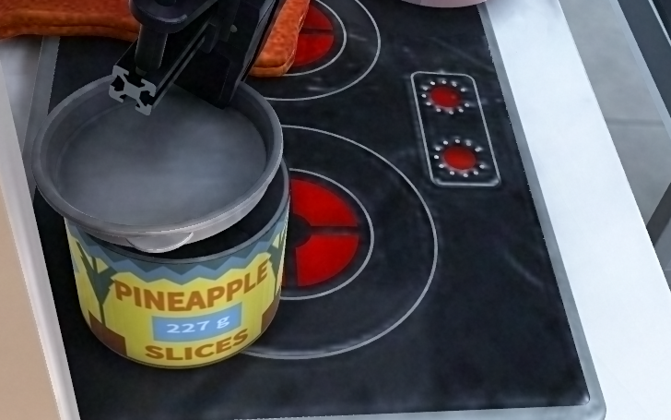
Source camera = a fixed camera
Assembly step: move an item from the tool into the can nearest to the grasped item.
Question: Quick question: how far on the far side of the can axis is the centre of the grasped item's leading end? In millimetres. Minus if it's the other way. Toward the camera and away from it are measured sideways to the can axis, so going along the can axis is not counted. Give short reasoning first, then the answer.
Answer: Bottom at (165, 167), can at (178, 177)
Gap along the axis ≈ 7.2 mm
Pushed straight in, it lands at (166, 185)
Its miss has a component of 8.2 px to the near side
Scale that way ≈ 2.6 px/mm
Offset = 8.2 / 2.6 = 3.2 mm
=> -3.2
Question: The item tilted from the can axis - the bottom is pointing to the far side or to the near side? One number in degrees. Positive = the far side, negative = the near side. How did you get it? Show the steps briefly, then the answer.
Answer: If it were straight, the item would be seen about 44° from end-on
It's seen about 46° from end-on
Its rear end leans 46 - 44 = 2° to the far side, so its bottom points to the near side
=> -2
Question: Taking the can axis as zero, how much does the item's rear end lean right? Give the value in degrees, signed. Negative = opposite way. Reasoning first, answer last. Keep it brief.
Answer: Bottom at (165, 167)
10 mm back along its center line: (159, 140)
If it were straight, that would be at (164, 141)
The difference has a component of 4.6 px left
At about 3.94 px/mm, that's 4.6 / 3.94 = 1.2 mm
Its rear end leans asin(1.2 / 10) = 7° that way, so its bottom points right
=> -7
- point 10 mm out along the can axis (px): (177, 152)
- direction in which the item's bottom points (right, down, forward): [-0.08, 0.64, 0.77]
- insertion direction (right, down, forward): [-0.20, 0.63, 0.75]
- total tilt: 7°
